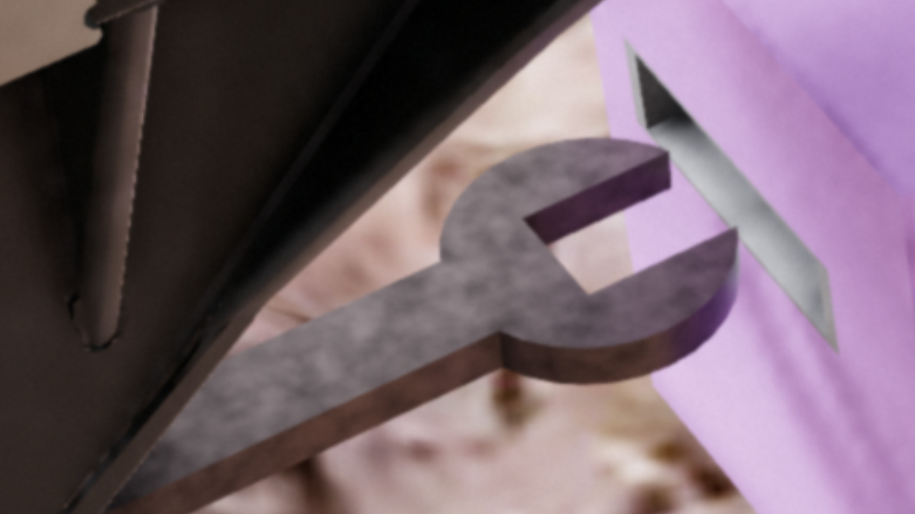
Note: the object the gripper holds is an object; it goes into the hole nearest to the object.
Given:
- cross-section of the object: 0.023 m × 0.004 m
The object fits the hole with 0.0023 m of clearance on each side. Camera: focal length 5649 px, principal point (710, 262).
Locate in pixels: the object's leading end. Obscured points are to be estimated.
(704, 206)
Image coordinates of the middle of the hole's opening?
(729, 193)
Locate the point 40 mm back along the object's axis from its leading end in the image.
(251, 415)
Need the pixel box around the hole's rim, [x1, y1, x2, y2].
[634, 52, 827, 338]
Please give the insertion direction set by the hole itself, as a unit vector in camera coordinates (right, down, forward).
[0.86, -0.43, 0.28]
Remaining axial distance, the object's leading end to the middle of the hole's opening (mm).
2 mm
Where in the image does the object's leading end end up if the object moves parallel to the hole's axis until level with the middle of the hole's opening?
(730, 193)
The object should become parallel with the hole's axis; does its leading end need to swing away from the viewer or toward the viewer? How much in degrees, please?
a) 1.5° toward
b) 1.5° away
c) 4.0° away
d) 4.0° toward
d
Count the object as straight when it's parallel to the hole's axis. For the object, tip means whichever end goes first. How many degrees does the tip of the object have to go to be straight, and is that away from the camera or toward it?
4.0°, toward the camera
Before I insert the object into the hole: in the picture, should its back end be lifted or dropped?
Dropped
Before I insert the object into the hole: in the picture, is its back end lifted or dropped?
Lifted
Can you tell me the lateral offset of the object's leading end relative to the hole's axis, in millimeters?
0 mm
